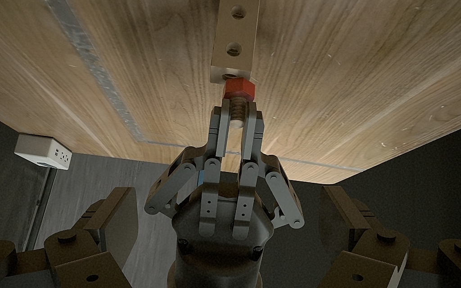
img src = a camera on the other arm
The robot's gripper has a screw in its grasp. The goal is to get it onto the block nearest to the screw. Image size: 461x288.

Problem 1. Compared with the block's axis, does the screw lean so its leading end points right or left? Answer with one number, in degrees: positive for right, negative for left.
-1.8
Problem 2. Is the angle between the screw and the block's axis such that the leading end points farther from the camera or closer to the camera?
Farther
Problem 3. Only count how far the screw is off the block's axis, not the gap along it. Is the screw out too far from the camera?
Yes
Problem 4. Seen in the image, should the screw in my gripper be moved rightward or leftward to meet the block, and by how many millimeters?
Leftward, 8 mm
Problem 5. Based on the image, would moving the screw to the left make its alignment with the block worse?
No
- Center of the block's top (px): (229, 77)
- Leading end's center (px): (239, 86)
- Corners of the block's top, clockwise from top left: (210, 66), (252, 71), (247, 88), (209, 83)
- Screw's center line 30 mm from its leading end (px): (236, 120)
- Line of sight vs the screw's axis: 53.4°
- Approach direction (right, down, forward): [0.11, -0.96, 0.25]
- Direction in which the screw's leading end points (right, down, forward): [0.07, -0.88, 0.47]
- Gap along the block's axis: 4 mm
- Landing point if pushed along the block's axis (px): (239, 81)
